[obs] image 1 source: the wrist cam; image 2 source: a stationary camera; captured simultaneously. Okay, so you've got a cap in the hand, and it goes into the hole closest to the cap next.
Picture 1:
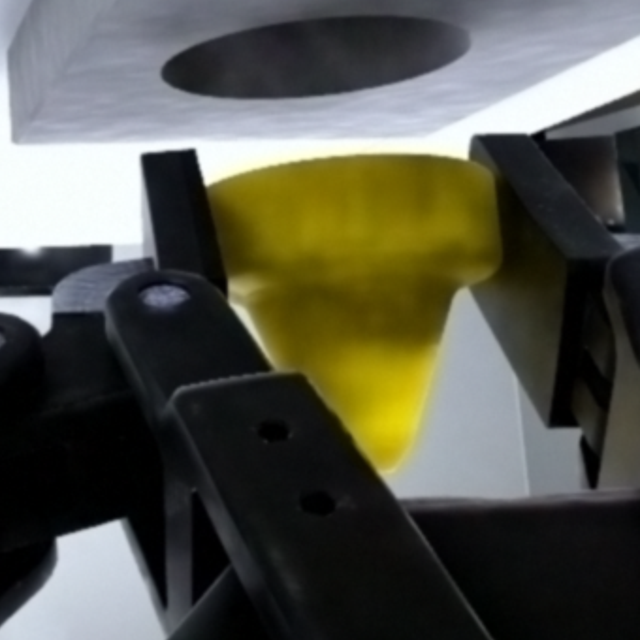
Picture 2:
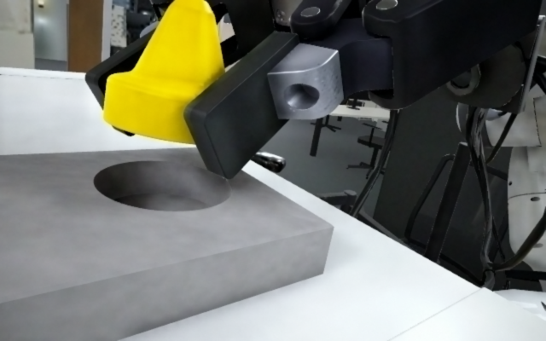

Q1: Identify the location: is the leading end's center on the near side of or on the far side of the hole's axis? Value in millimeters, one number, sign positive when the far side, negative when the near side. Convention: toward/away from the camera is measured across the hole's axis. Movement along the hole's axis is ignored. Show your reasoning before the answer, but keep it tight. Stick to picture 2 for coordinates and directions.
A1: Picture 2: leading end at (174, 128), hole at (165, 182)
Picture 1: leading end at (338, 192), hole at (313, 62)
Let g be the gap along the axis, d the offset away from picture 2's camera, and s the offset to the right in picture 2
s ≈ 1.1 mm
In picture 2 it looks 15.7 mm out along the axis: 0.93 g + 0.36 d = 15.7
In picture 1 it looks 1.7 mm across the axis (right is positive): -0.65 d + 0.76 s = 1.7
Solving: g = 17.4 mm, d = -1.3 mm
Final answer: -1.3

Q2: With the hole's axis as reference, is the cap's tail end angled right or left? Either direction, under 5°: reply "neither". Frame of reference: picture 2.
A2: neither

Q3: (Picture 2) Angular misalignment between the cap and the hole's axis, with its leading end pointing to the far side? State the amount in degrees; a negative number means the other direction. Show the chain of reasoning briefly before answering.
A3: If it were straight, the cap would be seen about 76° from end-on
It's seen about 80° from end-on
Its tail end leans 80 - 76 = 4° to the far side, so its leading end points to the near side
Final answer: -4
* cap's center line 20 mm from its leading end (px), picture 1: (352, 348)
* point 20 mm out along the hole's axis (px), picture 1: (327, 214)
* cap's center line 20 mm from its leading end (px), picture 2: (185, 56)
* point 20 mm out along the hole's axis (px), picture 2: (171, 117)
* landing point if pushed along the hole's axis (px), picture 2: (169, 184)
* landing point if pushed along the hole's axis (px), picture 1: (326, 61)
